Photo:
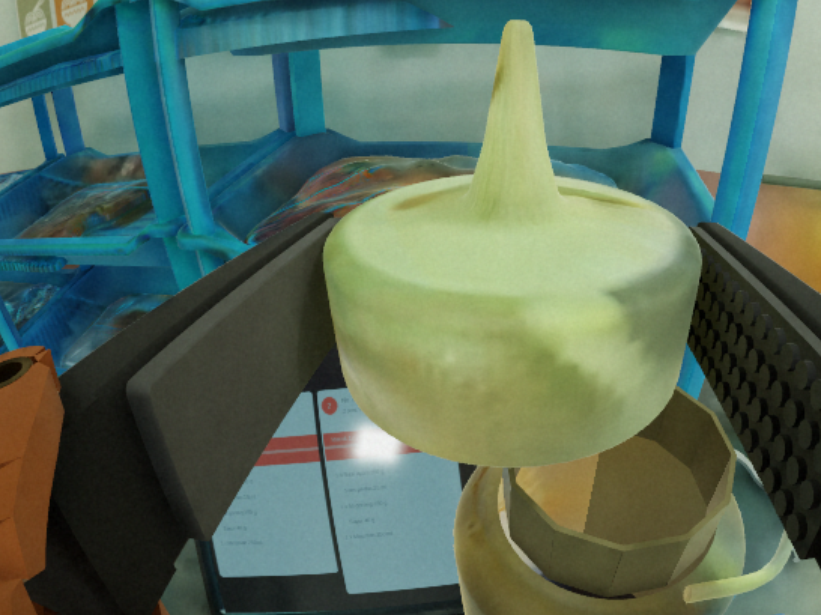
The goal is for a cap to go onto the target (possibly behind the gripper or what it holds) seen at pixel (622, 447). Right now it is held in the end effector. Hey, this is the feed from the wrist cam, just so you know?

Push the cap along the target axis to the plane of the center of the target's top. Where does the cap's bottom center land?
x=509, y=457

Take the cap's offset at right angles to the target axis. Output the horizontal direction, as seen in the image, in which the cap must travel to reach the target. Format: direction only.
right

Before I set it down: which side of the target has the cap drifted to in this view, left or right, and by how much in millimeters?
Left, 26 millimeters

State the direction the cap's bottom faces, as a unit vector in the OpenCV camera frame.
[-0.04, 0.85, 0.53]

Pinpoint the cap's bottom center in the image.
x=511, y=347

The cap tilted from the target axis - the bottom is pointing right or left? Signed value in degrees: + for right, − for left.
1

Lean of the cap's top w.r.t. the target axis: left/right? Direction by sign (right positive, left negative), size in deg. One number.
-1

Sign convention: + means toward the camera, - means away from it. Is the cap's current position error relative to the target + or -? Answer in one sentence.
The error is +.

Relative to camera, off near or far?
Near

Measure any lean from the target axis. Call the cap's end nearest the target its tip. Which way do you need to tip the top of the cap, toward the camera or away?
toward

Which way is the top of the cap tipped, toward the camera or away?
away

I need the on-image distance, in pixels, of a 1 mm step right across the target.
4.1

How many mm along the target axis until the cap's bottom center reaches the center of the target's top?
33 mm
